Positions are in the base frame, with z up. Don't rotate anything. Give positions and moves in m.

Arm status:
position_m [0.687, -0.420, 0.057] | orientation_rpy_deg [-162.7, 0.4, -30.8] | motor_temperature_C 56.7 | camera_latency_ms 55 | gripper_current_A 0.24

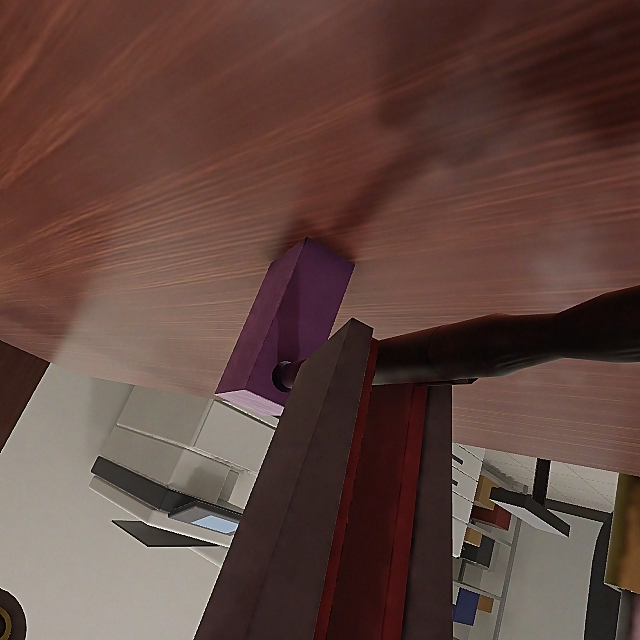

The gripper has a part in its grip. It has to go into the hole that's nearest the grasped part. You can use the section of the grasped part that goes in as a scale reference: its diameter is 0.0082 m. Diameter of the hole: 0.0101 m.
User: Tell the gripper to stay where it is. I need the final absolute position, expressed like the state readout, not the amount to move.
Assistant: [0.687, -0.420, 0.057]
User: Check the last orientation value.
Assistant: [-162.7, 0.4, -30.8]
